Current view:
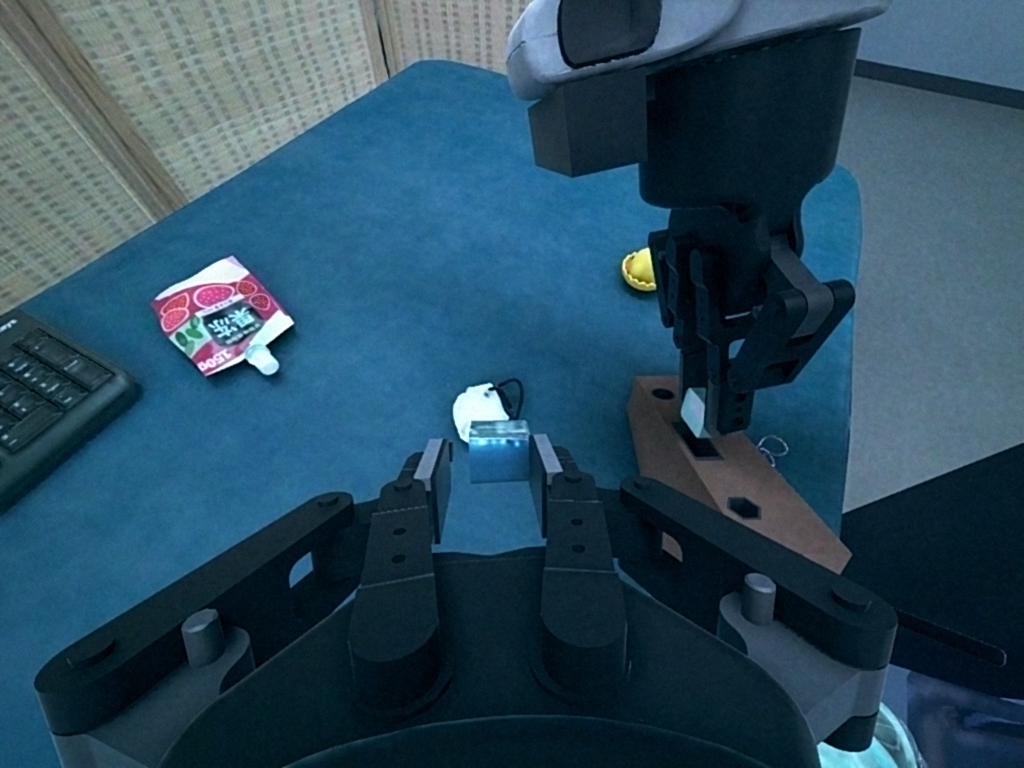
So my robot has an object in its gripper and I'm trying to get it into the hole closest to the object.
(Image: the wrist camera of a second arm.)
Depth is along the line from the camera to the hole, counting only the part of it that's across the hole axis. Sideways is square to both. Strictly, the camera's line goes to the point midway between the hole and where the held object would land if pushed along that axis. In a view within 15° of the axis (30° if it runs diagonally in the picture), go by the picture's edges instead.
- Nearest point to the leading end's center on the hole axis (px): (697, 435)

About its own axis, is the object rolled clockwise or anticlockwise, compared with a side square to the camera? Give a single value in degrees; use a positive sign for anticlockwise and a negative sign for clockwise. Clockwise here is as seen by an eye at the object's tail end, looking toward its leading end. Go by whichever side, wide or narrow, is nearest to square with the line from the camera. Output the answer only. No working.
33
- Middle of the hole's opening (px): (695, 439)
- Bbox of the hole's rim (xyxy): [674, 424, 719, 456]
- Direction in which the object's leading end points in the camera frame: [0.00, 0.86, 0.52]

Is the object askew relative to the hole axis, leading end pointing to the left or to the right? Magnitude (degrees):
0 degrees

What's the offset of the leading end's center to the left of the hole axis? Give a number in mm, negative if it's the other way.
2

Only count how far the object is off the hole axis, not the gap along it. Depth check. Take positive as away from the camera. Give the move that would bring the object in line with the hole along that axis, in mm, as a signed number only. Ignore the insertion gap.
-10
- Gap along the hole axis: 4 mm
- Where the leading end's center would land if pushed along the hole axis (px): (694, 430)
